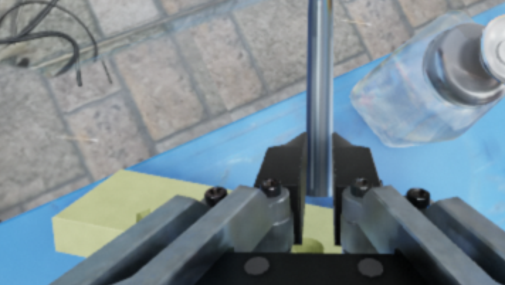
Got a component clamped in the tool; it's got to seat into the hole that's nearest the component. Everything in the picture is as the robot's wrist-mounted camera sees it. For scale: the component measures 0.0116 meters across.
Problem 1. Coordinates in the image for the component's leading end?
[319, 195]

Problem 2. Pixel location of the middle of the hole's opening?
[308, 247]

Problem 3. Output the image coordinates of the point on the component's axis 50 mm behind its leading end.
[320, 77]

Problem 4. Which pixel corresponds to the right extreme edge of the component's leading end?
[332, 195]

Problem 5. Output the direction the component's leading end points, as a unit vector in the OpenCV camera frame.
[-0.01, 1.00, -0.05]

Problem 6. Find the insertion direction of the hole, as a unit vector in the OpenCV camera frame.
[-0.14, 0.93, 0.34]

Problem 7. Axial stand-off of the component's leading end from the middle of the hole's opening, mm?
27 mm

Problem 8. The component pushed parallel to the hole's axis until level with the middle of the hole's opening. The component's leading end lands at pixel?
[309, 247]

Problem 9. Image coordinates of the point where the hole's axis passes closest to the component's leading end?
[318, 194]

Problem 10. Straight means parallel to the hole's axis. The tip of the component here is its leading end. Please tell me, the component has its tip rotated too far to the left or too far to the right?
Too far to the right.

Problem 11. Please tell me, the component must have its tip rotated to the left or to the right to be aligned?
To the left.

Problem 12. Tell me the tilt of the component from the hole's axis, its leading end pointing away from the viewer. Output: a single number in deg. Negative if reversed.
-22

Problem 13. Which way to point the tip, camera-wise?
Away from the camera.
